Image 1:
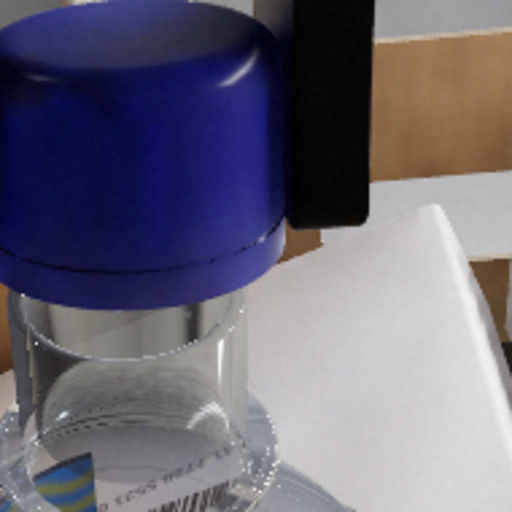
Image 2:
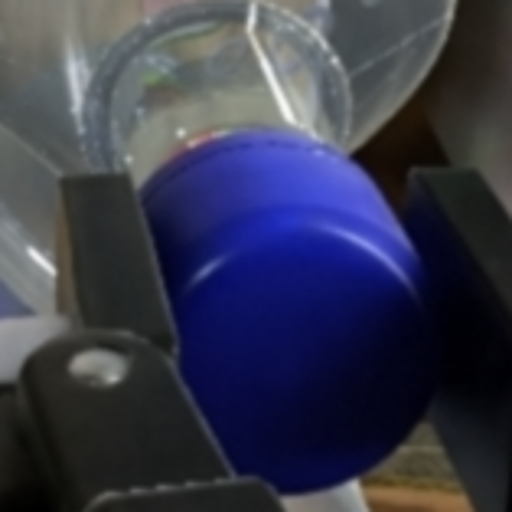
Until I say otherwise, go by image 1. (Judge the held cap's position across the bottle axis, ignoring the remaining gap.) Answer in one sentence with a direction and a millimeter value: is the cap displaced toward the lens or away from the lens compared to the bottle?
It is displaced 2 mm toward the lens.
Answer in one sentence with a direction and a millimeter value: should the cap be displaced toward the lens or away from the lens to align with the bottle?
It should be displaced 2 mm away from the lens.
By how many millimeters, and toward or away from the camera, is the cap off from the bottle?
2 mm toward the camera.
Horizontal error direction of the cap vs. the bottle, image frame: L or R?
R
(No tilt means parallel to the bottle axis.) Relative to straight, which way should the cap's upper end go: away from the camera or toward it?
Its upper end should go toward the camera.
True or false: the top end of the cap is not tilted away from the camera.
False
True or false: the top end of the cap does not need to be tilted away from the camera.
True
